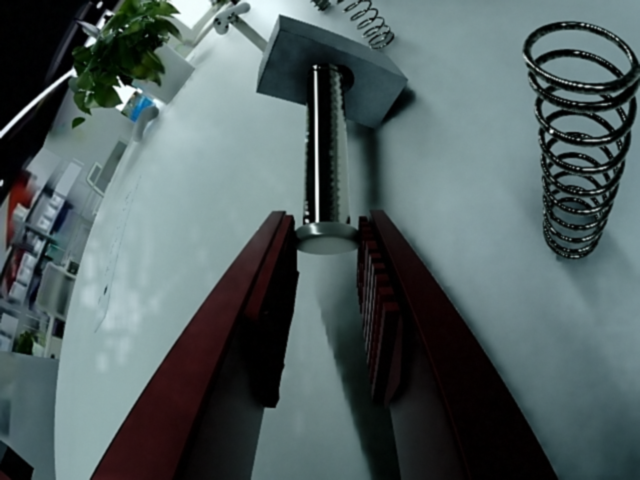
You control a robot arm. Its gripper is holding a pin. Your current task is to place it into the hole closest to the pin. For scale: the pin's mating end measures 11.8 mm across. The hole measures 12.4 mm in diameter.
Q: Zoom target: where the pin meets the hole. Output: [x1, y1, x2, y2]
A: [240, 0, 440, 200]
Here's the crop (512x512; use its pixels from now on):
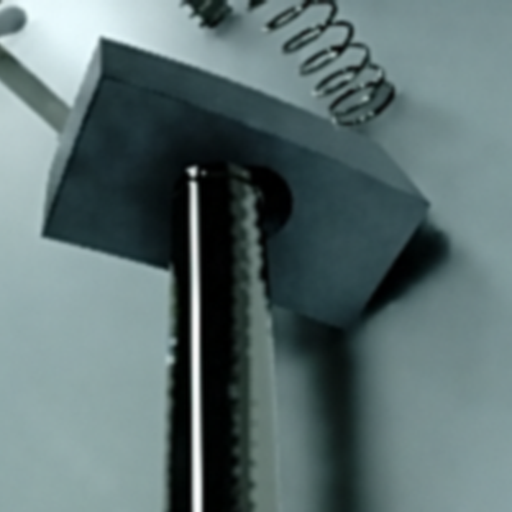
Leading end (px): (217,194)
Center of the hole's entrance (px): (248,205)
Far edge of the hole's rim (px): (261,241)
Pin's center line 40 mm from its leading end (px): (220,450)
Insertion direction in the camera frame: [-0.12, -0.81, 0.57]
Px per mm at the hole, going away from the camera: 6.3
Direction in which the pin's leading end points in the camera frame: [0.00, -0.95, 0.30]
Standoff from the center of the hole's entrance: 2.5 mm
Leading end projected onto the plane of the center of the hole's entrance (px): (215,187)
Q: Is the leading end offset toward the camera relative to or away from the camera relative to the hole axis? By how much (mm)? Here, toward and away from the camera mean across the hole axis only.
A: Toward, 4.4 mm
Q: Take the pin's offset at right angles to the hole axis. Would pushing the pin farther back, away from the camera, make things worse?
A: No
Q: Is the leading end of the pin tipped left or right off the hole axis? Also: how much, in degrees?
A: Right, 12°
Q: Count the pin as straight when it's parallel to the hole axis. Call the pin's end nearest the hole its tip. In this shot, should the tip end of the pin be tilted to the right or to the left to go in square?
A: It should be tilted to the left.
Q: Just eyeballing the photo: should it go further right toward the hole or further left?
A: It should go further right.
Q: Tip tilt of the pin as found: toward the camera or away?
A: As found, the tip is tilted 14° toward the camera.
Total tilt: 19°
